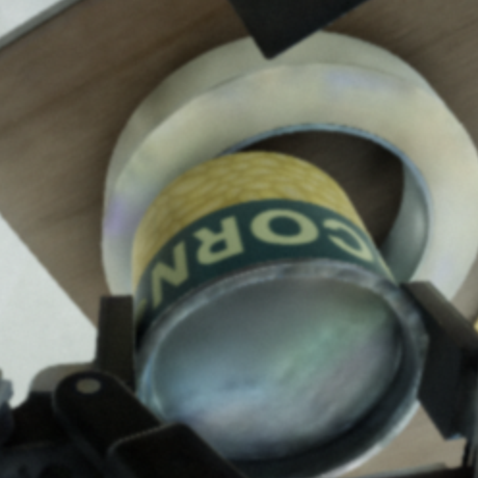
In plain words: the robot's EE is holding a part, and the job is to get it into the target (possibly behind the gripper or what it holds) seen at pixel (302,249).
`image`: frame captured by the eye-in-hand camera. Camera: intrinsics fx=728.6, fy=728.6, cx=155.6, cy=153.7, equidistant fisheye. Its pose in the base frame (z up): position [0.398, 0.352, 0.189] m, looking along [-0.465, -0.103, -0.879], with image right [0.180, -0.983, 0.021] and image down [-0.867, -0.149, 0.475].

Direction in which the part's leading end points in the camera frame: [-0.03, -0.40, 0.92]
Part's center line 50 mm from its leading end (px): (278, 376)
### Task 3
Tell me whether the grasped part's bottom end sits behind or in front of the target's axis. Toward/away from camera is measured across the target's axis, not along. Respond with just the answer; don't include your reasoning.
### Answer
In front
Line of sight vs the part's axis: 33°
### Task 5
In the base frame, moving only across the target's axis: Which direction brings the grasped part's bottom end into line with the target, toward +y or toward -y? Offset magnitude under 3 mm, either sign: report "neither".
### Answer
-y
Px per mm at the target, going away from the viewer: 2.8
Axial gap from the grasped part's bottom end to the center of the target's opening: 5 mm
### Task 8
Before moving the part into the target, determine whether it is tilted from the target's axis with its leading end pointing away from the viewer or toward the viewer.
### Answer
Away
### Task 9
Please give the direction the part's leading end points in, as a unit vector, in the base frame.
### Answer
[-0.08, -0.01, -1.00]
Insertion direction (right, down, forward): [-0.02, -0.48, 0.88]
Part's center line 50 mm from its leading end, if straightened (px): (275, 389)
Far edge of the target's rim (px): (323, 342)
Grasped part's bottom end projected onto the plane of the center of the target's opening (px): (245, 246)
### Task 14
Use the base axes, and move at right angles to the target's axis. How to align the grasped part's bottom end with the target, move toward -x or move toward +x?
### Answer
+x
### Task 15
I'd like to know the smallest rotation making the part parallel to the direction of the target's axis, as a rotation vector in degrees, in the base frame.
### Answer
[0, -5, 0]
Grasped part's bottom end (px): (247, 256)
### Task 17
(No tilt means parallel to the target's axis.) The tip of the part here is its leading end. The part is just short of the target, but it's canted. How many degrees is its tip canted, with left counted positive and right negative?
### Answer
+2°
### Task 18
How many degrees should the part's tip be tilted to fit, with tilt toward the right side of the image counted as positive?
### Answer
2°
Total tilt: 5°
